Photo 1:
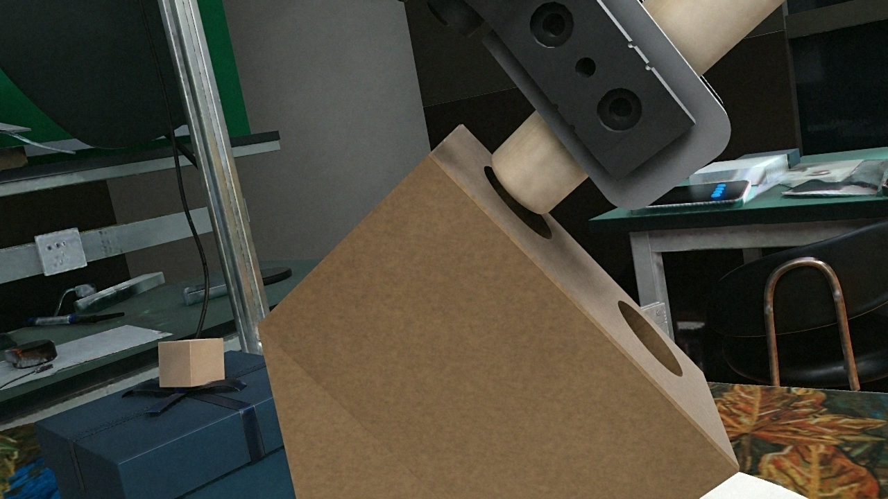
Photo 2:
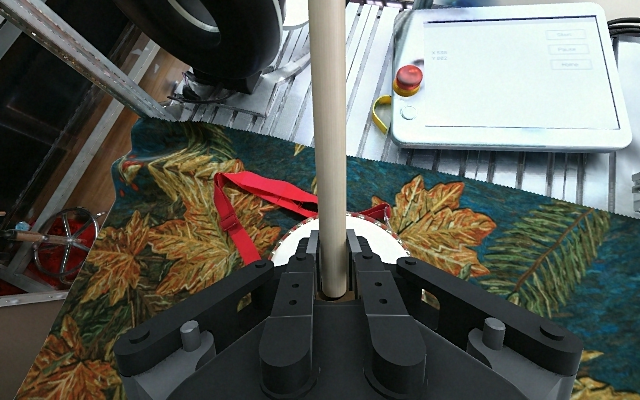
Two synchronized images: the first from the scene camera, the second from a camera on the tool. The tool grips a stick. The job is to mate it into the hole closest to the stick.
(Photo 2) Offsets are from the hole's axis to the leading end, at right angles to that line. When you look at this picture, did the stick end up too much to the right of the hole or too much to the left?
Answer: right

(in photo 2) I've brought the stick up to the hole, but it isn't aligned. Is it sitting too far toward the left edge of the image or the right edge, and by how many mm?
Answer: The right edge, 2 mm

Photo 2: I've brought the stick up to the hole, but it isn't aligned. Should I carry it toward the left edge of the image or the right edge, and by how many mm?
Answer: The left edge, 2 mm

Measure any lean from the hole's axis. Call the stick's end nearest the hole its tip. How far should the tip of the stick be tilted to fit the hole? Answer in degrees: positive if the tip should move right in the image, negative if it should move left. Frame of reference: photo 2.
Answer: +6°

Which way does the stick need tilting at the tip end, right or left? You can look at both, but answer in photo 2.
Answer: Right

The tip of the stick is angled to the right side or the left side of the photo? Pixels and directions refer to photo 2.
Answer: It is angled to the left side.

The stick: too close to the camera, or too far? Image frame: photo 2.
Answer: Too close
